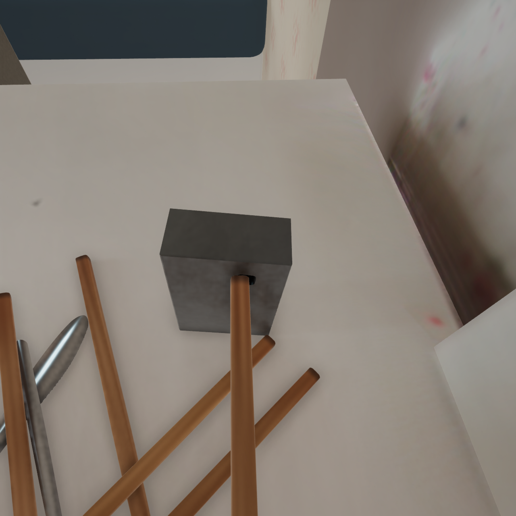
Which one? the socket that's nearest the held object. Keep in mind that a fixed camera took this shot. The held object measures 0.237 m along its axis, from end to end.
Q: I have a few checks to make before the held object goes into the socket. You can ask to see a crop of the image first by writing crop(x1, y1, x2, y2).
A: crop(200, 220, 300, 320)
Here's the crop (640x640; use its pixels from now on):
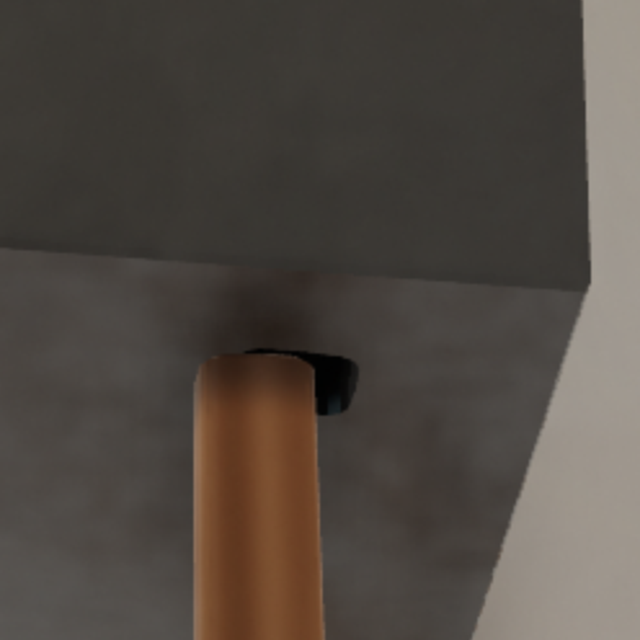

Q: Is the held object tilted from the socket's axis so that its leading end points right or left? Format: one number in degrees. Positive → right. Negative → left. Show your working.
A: Leading end at (252, 376)
10 mm back along its center line: (255, 518)
If it were straight, that would be at (243, 515)
The difference has a component of 12.5 px right
At about 16.06 px/mm, that's 12.5 / 16.06 = 0.8 mm
Its back end leans asin(0.8 / 10) = 5° that way, so its leading end points left
Final answer: -5

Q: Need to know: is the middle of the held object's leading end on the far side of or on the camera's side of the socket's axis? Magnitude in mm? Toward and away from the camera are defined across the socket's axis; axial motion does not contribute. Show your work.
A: Leading end at (252, 376), socket at (294, 382)
Gap along the axis ≈ 2.2 mm
Pushed straight in, it lands at (254, 346)
Its miss has a component of 33.7 px towards the camera
Scale that way ≈ 7.64 px/mm
Offset = 33.7 / 7.64 = 4.4 mm
Final answer: camera's side, 4.4 mm

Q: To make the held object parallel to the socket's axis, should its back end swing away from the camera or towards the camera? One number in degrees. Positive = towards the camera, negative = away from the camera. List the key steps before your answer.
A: If it were straight, the held object would be seen about 60° from end-on
It's seen about 62° from end-on
Its back end leans 62 - 60 = 2° away from the camera, so its leading end points towards the camera
Final answer: +2
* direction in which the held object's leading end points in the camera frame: [-0.05, -0.85, 0.52]
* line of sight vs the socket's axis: 60°
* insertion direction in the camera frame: [0.03, -0.83, 0.55]
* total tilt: 5°
